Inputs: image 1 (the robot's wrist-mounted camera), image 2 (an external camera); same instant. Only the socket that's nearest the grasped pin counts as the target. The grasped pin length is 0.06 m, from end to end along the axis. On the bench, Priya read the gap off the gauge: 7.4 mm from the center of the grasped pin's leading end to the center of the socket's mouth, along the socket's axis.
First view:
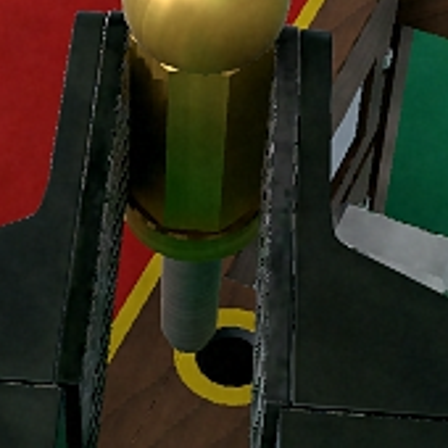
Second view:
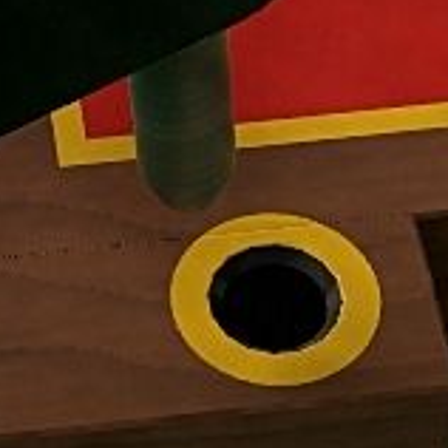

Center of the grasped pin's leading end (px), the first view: (188, 337)
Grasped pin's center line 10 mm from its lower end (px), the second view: (180, 85)

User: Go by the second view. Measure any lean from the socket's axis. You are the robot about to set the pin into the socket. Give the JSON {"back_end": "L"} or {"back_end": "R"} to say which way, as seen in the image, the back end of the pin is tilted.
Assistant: {"back_end": "L"}
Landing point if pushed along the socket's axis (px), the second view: (186, 262)

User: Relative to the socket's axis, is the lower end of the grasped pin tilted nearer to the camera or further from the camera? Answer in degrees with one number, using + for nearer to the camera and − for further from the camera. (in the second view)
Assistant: -3

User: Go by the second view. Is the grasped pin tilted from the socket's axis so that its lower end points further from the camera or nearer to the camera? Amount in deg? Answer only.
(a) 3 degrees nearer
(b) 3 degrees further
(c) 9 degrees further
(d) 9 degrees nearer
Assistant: b
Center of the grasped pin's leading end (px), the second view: (189, 187)

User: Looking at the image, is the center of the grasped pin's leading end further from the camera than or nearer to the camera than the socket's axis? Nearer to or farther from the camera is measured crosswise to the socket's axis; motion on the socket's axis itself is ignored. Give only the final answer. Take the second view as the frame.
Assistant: Further

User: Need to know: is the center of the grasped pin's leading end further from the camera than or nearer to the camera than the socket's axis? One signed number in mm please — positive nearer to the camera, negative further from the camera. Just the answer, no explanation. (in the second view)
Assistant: -2.3
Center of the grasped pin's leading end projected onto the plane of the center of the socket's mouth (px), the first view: (186, 378)
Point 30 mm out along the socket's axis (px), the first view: (246, 173)
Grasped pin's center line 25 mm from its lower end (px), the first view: (195, 196)
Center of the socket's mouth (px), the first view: (232, 355)
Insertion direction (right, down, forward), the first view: [-0.02, 0.74, 0.67]
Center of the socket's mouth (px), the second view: (275, 297)

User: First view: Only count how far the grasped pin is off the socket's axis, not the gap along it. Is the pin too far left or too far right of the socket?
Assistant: left
